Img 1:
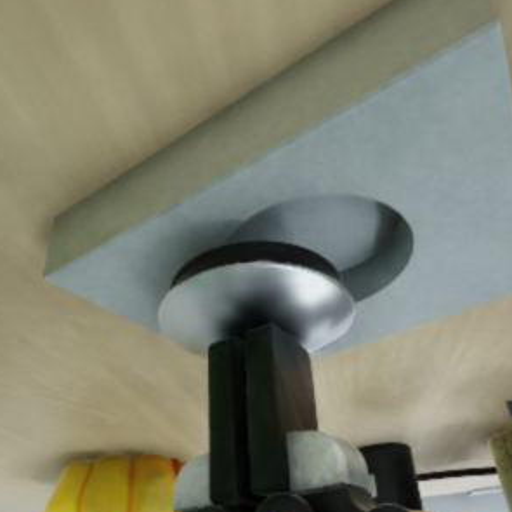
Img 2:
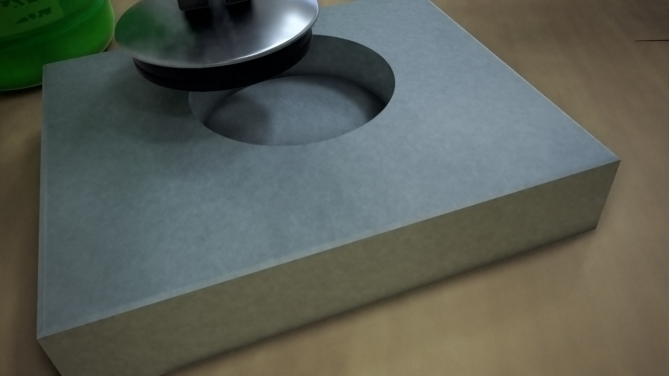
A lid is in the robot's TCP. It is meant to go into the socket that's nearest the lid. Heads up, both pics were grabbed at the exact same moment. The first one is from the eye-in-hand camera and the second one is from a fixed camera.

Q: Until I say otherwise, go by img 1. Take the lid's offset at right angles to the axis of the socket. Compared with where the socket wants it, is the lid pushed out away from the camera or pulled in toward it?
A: Pulled in

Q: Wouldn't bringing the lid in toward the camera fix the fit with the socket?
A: No

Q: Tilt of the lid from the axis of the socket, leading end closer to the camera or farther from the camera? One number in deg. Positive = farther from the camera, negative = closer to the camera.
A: 1

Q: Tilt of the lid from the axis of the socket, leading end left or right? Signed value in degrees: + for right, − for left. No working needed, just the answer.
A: 1
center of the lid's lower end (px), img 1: [257, 295]
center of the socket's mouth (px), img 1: [317, 263]
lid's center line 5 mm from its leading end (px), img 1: [258, 311]
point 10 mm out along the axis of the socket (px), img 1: [321, 293]
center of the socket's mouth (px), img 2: [292, 82]
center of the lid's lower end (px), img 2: [224, 45]
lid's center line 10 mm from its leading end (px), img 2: [216, 8]
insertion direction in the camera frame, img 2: [0.05, 0.74, 0.67]
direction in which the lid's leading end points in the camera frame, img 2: [0.06, 0.75, 0.66]
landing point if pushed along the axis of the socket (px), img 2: [230, 77]
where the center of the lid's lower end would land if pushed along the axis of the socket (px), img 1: [255, 266]

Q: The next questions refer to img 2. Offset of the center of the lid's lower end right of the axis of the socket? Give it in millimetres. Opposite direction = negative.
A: -15.9

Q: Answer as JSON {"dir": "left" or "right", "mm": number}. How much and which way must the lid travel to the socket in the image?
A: {"dir": "right", "mm": 15.9}
